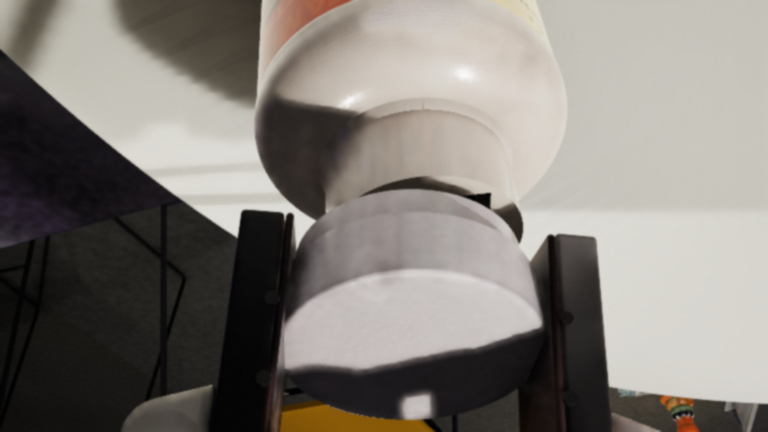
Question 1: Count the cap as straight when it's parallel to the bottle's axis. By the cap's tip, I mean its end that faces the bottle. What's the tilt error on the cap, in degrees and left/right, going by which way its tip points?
3° right

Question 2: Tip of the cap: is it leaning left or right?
Right.

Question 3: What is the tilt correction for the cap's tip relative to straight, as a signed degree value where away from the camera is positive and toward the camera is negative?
-4°

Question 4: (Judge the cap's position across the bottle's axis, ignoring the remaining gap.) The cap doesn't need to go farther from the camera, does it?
No, it doesn't.

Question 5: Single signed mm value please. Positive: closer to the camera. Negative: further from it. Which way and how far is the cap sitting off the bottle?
-1.9

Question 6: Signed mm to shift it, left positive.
-3.3 mm

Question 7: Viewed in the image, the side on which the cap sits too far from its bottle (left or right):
Left
